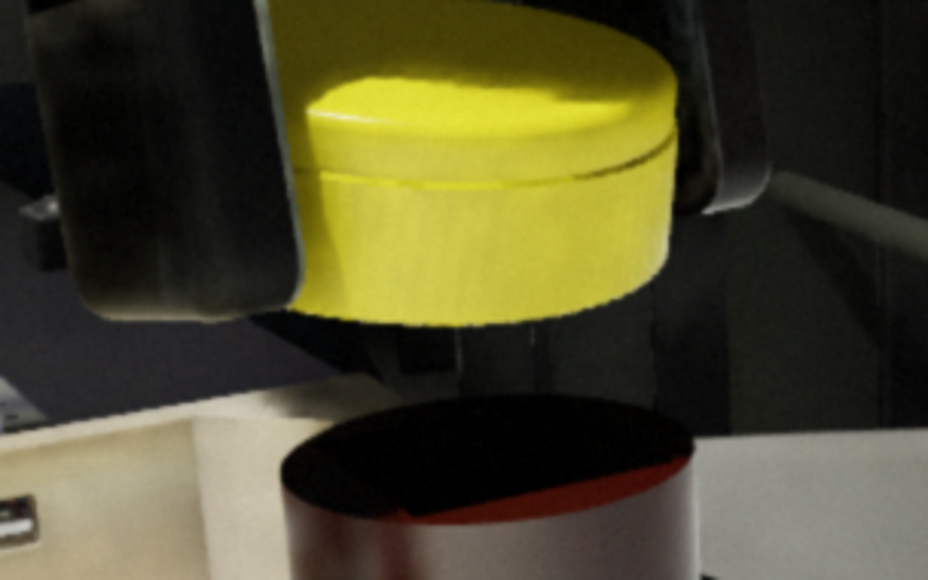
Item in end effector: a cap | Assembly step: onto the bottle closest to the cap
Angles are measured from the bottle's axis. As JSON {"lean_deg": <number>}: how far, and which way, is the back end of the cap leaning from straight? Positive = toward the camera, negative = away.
{"lean_deg": 8}

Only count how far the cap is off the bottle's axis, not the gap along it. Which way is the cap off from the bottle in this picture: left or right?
left

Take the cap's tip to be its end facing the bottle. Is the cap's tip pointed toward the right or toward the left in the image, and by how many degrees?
Toward the left, 7°

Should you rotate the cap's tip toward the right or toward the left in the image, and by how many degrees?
Toward the right, 7°

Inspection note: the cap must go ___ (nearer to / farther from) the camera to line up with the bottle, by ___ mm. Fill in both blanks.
Nearer to, 6.9 mm

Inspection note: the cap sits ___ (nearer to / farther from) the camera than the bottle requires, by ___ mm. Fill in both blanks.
Farther from, 6.9 mm

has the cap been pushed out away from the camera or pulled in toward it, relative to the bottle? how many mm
pushed out away from the camera, 6.9 mm
